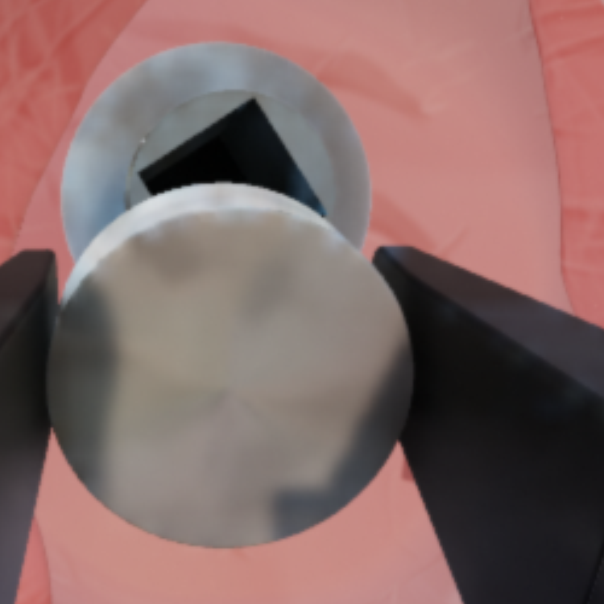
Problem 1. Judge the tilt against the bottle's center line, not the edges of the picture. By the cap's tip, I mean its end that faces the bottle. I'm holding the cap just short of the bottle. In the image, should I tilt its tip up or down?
Down

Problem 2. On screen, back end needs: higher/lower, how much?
Higher, 12°

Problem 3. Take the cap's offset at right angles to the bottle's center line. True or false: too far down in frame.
True

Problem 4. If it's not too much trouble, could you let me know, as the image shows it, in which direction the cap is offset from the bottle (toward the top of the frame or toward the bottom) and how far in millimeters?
Toward the bottom of the frame, 19 mm

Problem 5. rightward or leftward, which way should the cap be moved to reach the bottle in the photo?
rightward

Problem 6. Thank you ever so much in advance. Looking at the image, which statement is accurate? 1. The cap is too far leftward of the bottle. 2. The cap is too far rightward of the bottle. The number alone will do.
1
